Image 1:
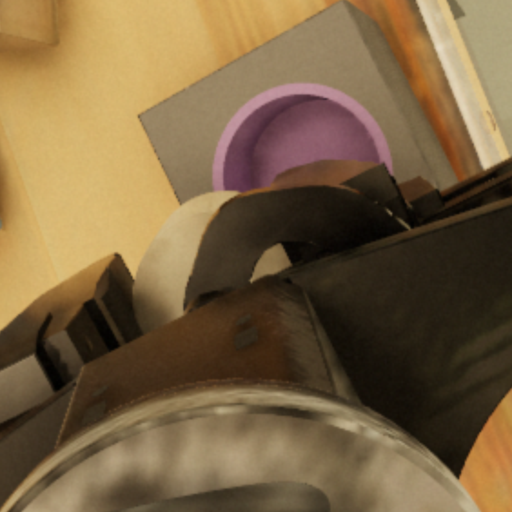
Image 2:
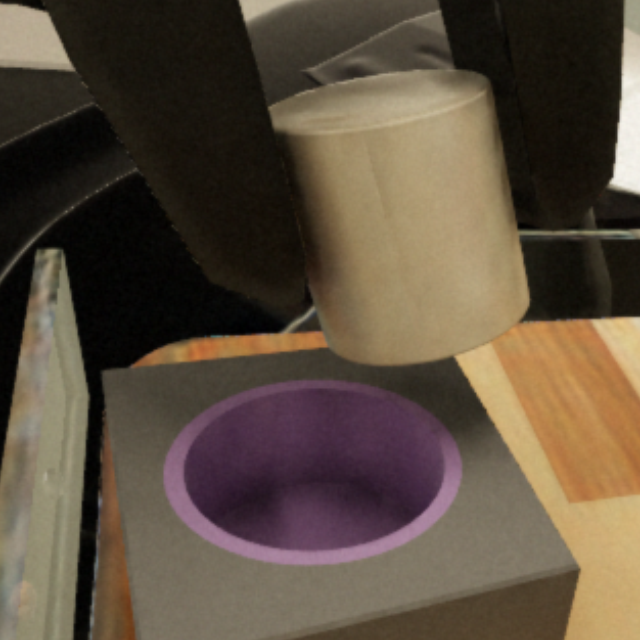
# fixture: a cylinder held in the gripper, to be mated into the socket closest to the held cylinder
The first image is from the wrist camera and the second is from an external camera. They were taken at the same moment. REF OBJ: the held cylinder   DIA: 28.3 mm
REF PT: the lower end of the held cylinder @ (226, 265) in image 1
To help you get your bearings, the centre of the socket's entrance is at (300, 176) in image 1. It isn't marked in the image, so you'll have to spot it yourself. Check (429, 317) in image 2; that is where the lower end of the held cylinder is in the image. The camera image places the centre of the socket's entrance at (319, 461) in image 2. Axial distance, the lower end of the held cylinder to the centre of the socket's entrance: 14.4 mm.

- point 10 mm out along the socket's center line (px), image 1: (287, 176)
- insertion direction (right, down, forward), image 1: [0.27, -0.02, 0.96]
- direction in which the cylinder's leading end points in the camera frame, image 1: [-0.03, -0.09, 1.00]
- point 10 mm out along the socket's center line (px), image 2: (320, 400)
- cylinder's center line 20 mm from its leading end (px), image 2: (395, 177)
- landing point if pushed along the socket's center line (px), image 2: (422, 399)
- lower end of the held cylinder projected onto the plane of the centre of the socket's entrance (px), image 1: (249, 258)
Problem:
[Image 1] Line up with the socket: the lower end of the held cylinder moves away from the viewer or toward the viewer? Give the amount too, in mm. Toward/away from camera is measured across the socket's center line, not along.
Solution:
toward, 13 mm
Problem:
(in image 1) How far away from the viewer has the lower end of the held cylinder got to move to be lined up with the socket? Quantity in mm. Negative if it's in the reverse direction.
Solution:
-13
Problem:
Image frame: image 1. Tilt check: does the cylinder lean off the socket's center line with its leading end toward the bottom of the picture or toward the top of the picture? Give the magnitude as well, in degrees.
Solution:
up, 7 deg
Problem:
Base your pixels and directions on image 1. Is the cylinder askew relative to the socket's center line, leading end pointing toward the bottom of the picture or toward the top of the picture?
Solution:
up
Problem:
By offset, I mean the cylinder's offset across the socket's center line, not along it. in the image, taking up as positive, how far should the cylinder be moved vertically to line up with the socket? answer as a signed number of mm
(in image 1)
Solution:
+14 mm
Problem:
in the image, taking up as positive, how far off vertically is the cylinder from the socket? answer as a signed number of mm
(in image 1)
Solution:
-14 mm
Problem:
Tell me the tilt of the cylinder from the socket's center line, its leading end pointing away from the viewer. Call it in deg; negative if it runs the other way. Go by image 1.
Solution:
16
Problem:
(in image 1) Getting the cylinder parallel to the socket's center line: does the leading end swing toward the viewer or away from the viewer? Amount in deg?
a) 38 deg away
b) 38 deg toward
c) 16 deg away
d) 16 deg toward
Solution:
d
